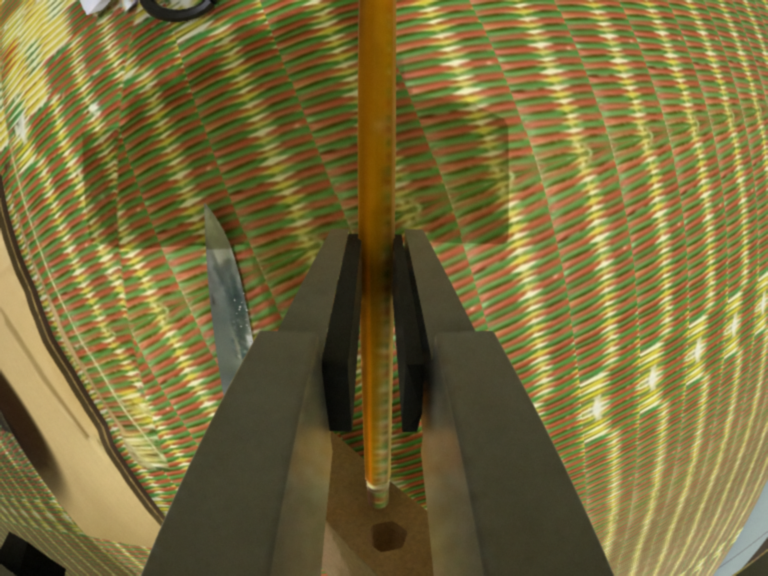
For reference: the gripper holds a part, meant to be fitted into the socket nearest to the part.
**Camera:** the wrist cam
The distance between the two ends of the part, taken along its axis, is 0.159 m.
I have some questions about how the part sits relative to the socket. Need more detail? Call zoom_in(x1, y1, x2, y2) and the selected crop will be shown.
zoom_in(320, 426, 470, 576)
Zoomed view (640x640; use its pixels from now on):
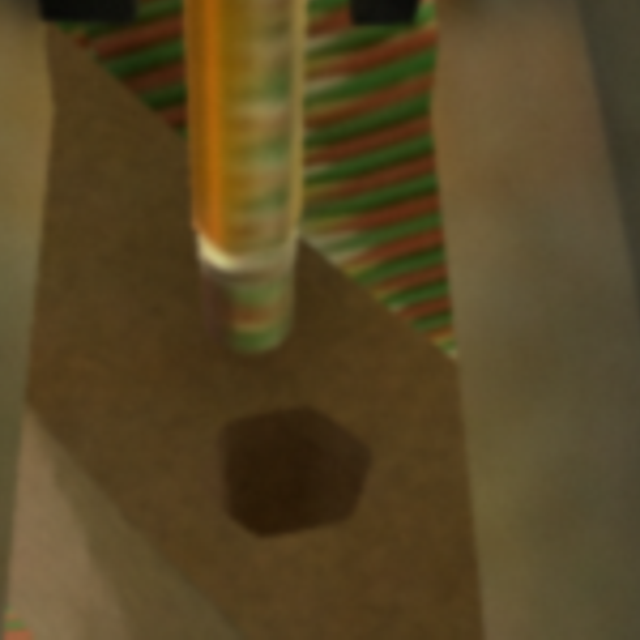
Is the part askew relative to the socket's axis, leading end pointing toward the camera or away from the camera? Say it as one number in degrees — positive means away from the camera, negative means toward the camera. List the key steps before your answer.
If it were straight, the part would be seen about 41° from end-on
It's seen about 37° from end-on
Its tail end leans 41 - 37 = 4° toward the camera, so its leading end points away from the camera
Answer: 4
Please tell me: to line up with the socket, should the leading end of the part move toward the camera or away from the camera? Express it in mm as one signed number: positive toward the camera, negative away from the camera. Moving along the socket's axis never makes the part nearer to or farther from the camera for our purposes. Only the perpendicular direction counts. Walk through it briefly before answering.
Leading end at (248, 327), socket at (285, 470)
Gap along the axis ≈ 6.2 mm
Pushed straight in, it lands at (249, 374)
Its miss has a component of 96.0 px away from the camera
Scale that way ≈ 9.54 px/mm
Offset = 96.0 / 9.54 = 10.1 mm
Answer: 10.1
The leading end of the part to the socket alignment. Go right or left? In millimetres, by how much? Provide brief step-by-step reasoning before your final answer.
Leading end at (248, 327), socket at (285, 470)
Gap along the axis ≈ 6.2 mm
Pushed straight in, it lands at (249, 374)
Its miss has a component of 35.2 px left
Scale that way ≈ 12.84 px/mm
Offset = 35.2 / 12.84 = 2.7 mm
Answer: right, 2.7 mm
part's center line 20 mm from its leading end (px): (246, 163)
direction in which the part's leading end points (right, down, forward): [0.00, 0.94, 0.34]
